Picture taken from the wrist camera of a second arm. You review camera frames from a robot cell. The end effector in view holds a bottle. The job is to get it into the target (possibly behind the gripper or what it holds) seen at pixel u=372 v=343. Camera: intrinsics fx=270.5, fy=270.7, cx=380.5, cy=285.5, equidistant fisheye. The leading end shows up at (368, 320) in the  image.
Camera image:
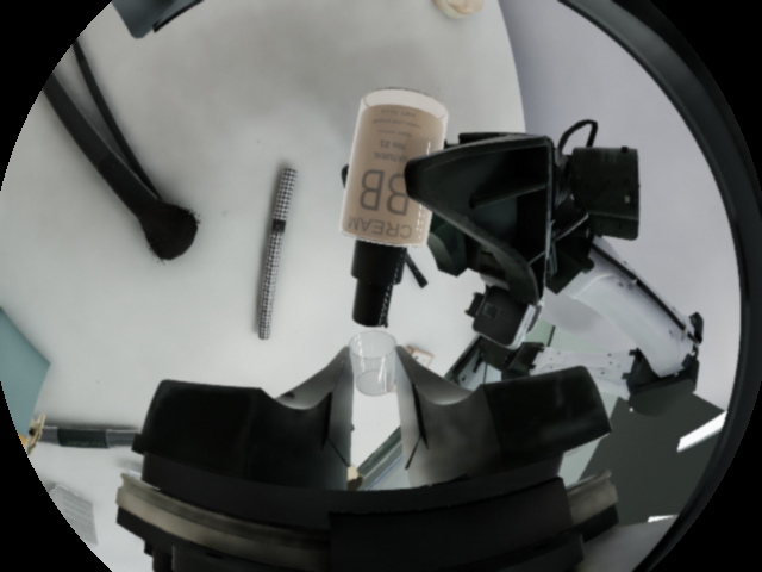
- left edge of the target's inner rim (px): (349, 344)
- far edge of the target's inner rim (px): (371, 330)
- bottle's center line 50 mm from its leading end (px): (387, 210)
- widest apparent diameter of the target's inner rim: 46 px
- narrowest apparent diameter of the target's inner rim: 27 px
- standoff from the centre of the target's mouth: 11.0 mm
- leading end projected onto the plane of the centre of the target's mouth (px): (369, 340)
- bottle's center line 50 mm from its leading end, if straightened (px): (363, 210)
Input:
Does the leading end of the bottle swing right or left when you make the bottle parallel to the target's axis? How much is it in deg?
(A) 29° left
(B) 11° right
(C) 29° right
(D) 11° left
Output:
B
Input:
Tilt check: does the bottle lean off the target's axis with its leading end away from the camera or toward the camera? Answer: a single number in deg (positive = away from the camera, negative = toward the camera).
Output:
-8
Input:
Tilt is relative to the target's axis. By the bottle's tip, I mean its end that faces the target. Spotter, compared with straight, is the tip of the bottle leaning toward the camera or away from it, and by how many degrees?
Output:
Toward the camera, 8°
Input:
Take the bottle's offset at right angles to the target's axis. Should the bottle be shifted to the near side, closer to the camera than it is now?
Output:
Yes
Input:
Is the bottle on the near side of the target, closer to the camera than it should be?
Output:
No
